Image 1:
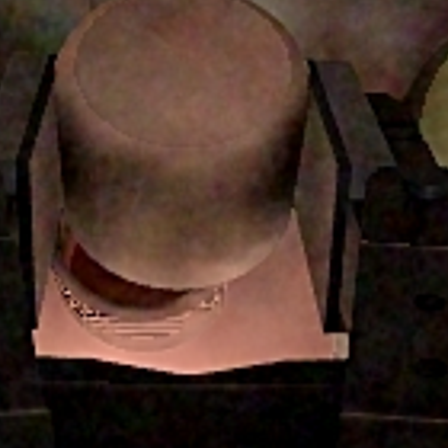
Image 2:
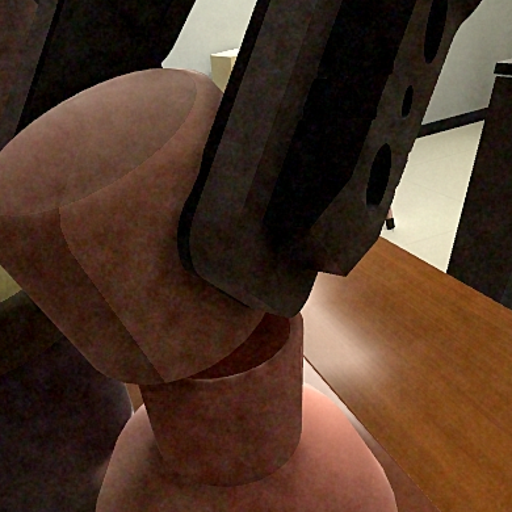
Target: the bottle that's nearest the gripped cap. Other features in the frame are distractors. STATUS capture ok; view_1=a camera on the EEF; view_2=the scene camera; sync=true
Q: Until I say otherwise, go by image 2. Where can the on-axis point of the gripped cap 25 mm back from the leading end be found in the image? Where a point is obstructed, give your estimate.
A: (94, 156)

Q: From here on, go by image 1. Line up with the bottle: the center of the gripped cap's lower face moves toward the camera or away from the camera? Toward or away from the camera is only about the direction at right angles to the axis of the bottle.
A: Toward

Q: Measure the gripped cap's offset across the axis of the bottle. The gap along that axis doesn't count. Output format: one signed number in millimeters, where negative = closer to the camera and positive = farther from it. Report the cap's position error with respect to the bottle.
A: 2.6

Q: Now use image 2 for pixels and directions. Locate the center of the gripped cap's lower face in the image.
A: (170, 295)

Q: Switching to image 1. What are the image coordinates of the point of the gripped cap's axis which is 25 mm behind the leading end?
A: (182, 77)

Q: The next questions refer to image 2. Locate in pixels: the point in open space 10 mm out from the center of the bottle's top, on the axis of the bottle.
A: (205, 274)

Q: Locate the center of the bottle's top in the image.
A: (212, 326)

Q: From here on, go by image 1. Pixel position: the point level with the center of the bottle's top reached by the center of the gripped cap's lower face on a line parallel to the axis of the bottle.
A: (177, 205)

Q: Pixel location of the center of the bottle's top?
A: (140, 223)

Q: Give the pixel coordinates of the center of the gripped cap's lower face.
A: (177, 191)

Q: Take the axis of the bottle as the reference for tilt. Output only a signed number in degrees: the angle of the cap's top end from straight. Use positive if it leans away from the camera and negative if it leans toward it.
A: 16.8

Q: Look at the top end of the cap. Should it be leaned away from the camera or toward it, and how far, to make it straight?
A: Toward the camera, 16.8 degrees

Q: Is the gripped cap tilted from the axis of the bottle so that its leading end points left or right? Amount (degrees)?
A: Left, 1.8 deg

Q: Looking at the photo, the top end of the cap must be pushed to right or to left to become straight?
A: left

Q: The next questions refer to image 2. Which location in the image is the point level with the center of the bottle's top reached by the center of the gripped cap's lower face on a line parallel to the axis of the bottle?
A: (177, 327)

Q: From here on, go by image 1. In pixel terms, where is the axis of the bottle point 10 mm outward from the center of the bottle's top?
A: (138, 201)

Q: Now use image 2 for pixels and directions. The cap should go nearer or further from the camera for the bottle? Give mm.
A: Nearer, 1.7 mm.

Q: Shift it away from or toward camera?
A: Toward
